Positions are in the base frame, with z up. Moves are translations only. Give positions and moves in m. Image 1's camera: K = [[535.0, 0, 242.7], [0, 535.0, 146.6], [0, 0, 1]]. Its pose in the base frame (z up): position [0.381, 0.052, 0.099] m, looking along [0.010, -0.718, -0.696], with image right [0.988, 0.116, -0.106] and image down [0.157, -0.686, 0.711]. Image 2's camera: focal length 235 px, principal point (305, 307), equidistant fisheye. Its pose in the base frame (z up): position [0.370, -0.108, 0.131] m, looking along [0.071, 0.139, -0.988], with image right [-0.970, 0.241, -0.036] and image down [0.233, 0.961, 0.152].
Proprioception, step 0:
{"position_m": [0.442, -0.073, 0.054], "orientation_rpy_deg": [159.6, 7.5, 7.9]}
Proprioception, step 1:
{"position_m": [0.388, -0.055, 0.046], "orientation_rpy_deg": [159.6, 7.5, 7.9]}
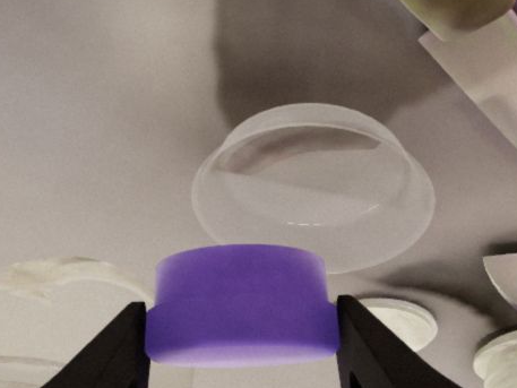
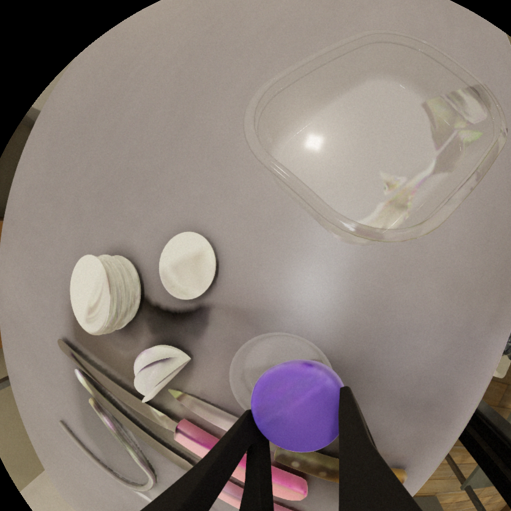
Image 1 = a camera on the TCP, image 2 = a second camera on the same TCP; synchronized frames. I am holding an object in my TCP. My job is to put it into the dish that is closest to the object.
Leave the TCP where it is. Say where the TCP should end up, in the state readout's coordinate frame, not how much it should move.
[0.388, -0.055, 0.046]
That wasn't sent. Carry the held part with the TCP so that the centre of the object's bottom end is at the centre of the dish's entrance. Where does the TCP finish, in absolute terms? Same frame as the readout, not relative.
[0.403, -0.055, 0.026]
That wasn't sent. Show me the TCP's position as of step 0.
[0.442, -0.073, 0.054]
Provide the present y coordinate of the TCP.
-0.055
